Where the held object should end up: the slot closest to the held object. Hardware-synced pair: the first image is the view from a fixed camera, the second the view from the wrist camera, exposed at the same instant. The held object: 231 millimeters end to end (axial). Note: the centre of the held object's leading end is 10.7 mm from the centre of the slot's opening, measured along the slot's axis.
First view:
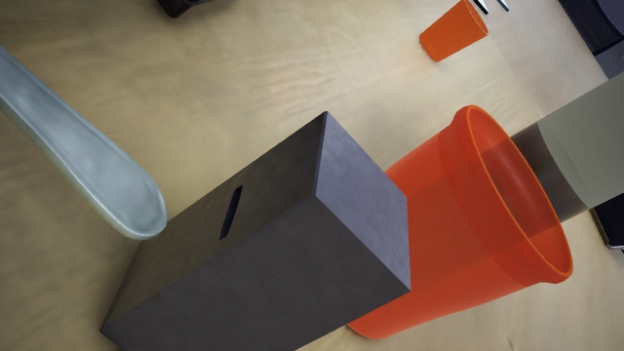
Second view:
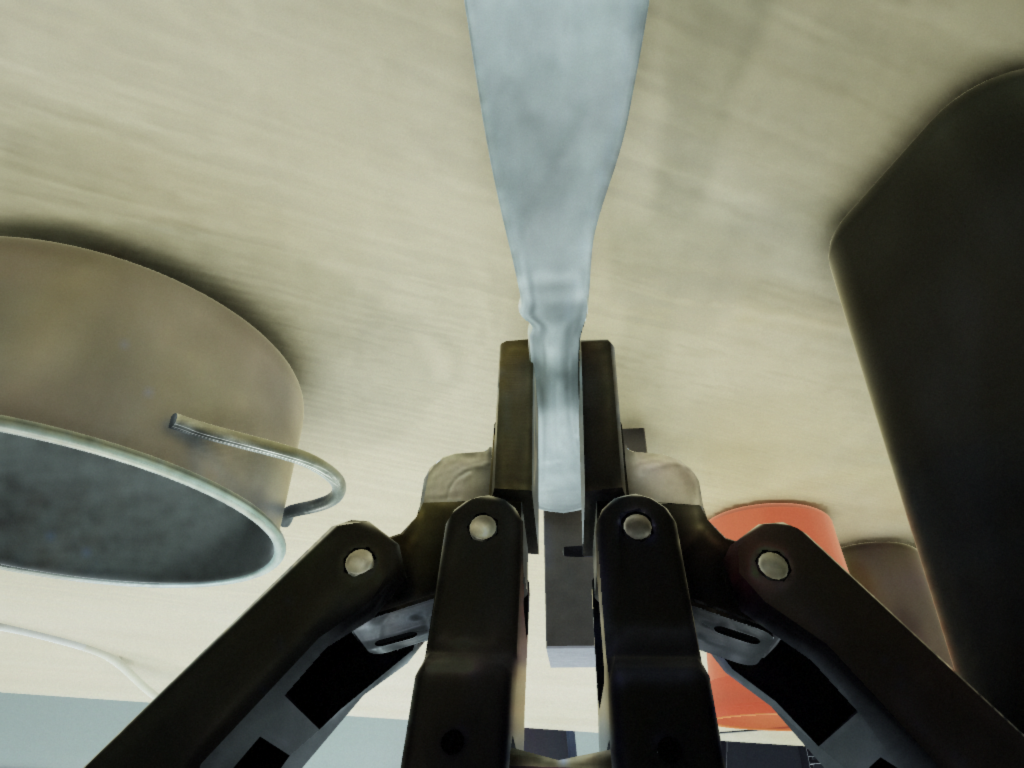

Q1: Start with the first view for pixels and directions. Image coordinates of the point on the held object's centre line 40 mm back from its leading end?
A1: [33, 106]

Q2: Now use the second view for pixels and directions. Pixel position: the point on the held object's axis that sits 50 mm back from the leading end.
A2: [560, 444]

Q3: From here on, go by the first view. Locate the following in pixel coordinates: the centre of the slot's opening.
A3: [231, 211]

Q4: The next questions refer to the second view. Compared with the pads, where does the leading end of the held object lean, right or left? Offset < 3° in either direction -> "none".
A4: none

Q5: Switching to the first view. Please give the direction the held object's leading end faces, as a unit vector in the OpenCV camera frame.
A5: [0.60, 0.69, 0.40]

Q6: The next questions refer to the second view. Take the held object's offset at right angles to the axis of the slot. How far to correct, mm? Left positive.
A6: -10.4 mm

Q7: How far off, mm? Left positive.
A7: 10.4 mm

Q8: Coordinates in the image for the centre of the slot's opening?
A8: [595, 551]

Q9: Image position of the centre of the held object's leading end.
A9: [562, 509]

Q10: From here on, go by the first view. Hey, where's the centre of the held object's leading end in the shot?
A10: [162, 228]

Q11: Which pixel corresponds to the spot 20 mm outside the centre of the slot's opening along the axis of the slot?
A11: [173, 158]

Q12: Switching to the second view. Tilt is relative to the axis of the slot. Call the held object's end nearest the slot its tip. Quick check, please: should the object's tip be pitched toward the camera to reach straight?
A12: Yes

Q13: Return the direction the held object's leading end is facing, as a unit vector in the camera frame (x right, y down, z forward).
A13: [0.08, 0.50, 0.86]

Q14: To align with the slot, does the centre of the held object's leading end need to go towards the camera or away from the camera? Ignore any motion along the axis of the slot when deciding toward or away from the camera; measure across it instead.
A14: towards

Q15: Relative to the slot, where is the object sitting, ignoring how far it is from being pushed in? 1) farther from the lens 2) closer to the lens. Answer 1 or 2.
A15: 1

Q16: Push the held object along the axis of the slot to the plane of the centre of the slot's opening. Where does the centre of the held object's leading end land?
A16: [563, 521]

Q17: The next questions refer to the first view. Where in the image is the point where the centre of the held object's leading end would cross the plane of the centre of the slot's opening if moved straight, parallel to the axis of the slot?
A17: [194, 255]

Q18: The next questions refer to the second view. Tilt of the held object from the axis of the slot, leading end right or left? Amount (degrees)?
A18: left, 1°

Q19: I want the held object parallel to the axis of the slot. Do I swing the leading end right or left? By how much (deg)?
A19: right, 1°

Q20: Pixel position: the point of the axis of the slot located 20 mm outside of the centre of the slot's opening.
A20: [597, 529]
